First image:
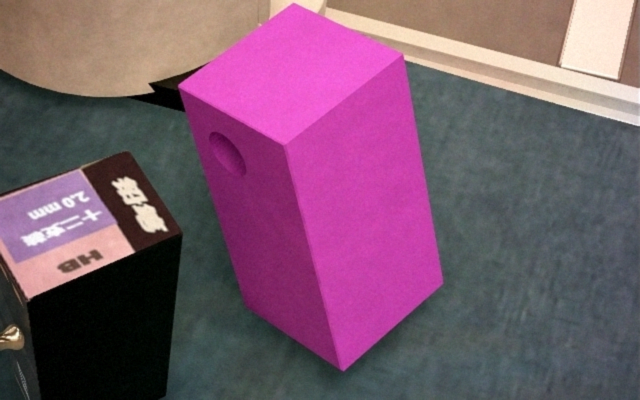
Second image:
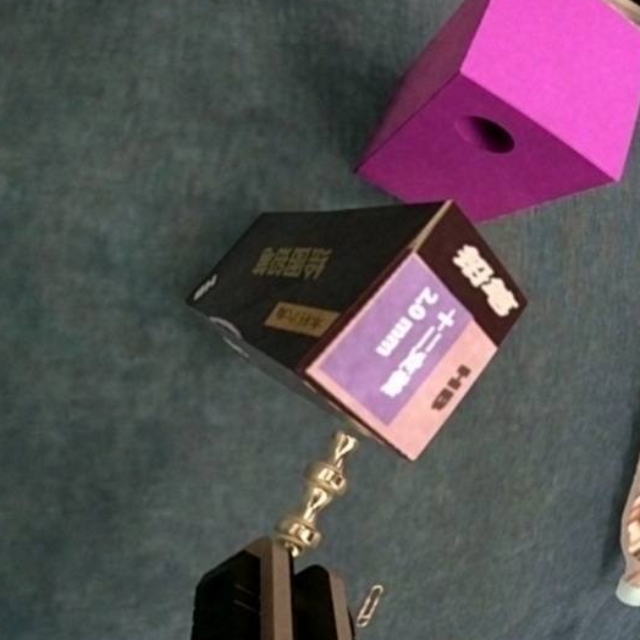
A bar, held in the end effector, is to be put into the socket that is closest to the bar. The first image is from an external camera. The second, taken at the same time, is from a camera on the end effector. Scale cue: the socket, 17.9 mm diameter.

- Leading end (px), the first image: (21,335)
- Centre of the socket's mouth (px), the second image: (484,134)
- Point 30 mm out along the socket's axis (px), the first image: (159,205)
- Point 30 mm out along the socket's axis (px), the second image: (445,226)
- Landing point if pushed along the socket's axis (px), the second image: (480,144)
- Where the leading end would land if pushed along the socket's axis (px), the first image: (235,171)

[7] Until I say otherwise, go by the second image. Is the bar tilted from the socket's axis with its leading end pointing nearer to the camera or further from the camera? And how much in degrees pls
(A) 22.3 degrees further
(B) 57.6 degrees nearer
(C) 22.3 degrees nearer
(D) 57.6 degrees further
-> A

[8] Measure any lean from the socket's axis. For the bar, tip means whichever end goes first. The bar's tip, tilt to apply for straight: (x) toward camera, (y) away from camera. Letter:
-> x
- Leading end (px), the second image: (347,434)
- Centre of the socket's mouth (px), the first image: (227,154)
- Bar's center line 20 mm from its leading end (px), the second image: (313,500)
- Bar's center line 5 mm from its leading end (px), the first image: (6,339)

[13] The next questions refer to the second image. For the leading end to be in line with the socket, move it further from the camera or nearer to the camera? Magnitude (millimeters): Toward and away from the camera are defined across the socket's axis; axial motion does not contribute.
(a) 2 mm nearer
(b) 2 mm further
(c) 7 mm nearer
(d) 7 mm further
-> c

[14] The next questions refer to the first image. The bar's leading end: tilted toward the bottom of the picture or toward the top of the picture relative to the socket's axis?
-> Down
